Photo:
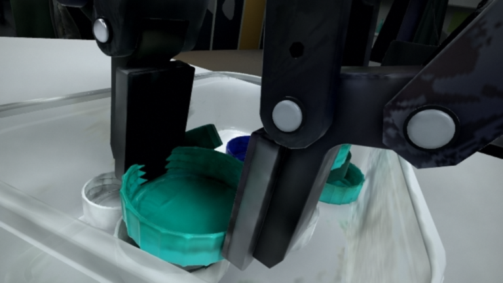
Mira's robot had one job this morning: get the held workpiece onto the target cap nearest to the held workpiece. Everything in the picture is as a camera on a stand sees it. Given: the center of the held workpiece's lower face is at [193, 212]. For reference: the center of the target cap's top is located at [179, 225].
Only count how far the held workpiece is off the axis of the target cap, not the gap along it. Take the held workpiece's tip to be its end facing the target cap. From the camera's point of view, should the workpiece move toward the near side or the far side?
Toward the far side.
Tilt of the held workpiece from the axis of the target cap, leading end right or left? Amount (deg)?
Left, 3°
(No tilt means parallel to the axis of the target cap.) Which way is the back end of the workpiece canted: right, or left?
It's canted right.
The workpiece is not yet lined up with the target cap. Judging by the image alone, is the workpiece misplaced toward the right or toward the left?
Toward the right
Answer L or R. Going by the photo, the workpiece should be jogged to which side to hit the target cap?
L
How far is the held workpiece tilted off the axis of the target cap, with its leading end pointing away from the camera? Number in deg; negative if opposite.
6
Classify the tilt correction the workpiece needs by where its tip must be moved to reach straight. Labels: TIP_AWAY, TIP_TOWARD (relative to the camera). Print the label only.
TIP_TOWARD
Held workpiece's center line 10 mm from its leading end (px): [197, 188]
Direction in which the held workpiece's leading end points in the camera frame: [-0.22, 0.85, 0.47]
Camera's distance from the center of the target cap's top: 10.4 cm
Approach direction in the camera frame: [-0.16, 0.90, 0.39]
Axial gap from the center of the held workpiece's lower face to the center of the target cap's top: 10.5 mm
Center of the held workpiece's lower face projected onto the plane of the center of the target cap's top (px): [190, 238]
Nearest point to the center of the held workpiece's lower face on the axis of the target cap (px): [181, 200]
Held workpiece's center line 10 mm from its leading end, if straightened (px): [195, 185]
